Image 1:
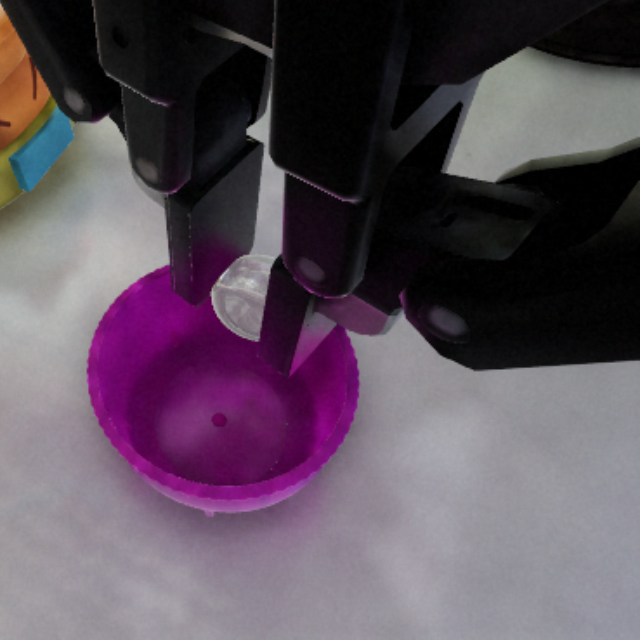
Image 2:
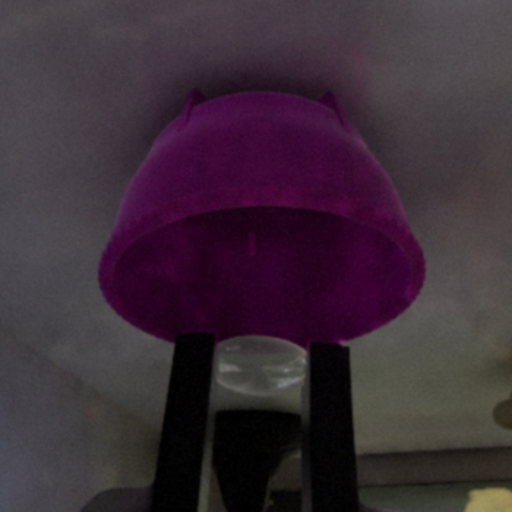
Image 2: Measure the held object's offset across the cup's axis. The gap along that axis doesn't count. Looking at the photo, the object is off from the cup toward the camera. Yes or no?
No

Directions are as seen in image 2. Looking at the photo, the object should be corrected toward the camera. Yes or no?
Yes

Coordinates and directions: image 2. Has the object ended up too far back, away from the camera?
Yes

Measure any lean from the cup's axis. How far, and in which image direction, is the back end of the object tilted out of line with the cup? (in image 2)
4° to the left

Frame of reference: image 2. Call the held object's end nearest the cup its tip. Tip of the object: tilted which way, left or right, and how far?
4° to the right
